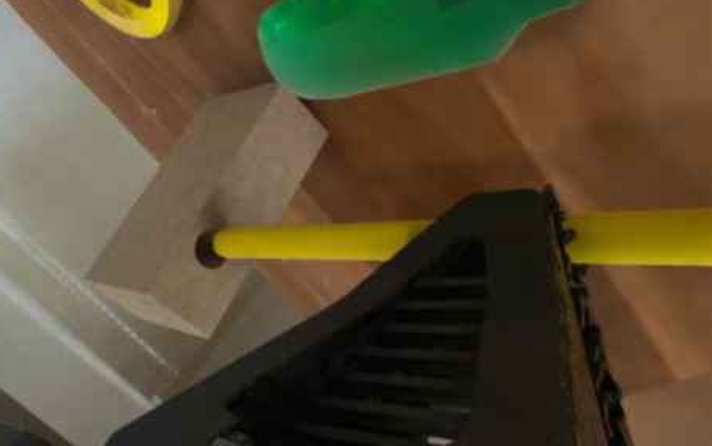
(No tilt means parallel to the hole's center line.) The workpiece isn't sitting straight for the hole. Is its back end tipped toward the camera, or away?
Away
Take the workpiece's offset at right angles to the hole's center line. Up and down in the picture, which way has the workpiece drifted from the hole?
Up
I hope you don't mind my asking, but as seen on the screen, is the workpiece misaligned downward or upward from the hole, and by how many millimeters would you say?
Upward, 1.9 mm
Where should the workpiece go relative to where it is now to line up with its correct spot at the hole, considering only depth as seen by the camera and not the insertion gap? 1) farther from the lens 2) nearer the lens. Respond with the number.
2
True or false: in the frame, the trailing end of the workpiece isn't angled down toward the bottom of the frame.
True
